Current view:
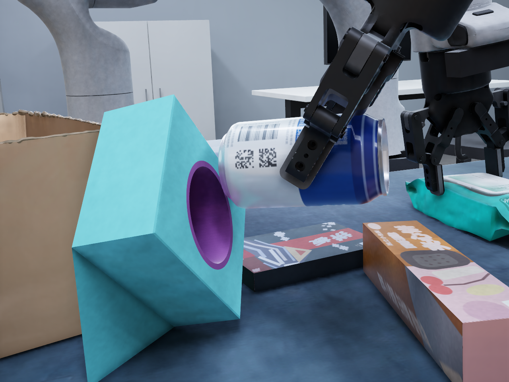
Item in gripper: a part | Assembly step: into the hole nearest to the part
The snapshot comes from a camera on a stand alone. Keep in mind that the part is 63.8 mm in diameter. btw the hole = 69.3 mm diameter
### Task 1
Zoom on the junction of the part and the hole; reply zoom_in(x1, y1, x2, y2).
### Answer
zoom_in(140, 50, 420, 330)
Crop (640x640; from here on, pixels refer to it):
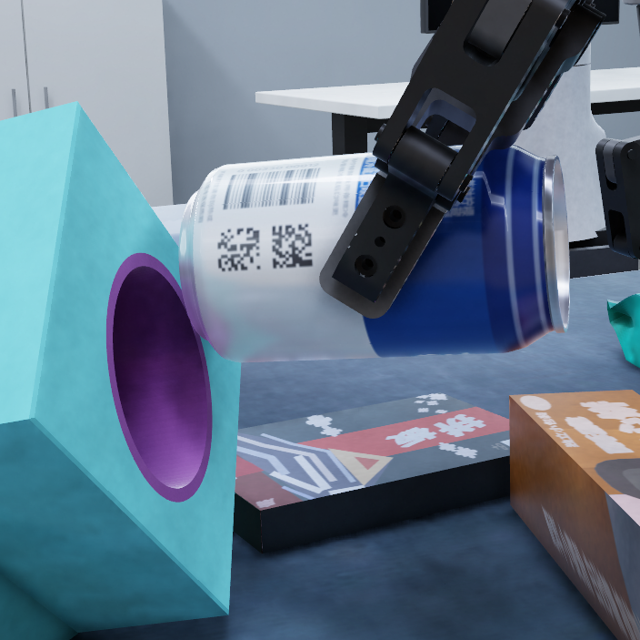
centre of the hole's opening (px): (163, 376)
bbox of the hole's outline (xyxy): [112, 266, 207, 488]
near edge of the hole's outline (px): (117, 389)
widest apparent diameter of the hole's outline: 225 px
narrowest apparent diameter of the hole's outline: 87 px
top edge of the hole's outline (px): (142, 266)
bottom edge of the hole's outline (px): (184, 486)
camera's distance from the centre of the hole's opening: 41.0 cm
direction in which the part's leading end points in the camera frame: [-0.95, 0.04, 0.30]
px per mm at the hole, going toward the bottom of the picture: 3.2
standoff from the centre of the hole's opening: 10.8 mm
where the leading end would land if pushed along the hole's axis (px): (174, 271)
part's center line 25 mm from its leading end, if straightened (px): (276, 250)
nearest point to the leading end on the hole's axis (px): (195, 370)

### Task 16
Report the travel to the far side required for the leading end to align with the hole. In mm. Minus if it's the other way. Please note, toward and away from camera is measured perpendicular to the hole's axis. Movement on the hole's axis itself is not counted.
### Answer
-25.9

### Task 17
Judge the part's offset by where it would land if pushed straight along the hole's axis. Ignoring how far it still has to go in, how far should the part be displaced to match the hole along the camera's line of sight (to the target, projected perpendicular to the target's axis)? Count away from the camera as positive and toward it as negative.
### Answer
-25.9 mm

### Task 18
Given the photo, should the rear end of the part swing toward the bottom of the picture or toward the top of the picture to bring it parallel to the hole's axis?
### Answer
up

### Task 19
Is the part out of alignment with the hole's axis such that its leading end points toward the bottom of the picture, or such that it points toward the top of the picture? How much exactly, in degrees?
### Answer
up, 8°

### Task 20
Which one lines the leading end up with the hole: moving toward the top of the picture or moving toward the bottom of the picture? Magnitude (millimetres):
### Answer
down, 31.9 mm

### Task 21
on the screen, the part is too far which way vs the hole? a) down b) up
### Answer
b
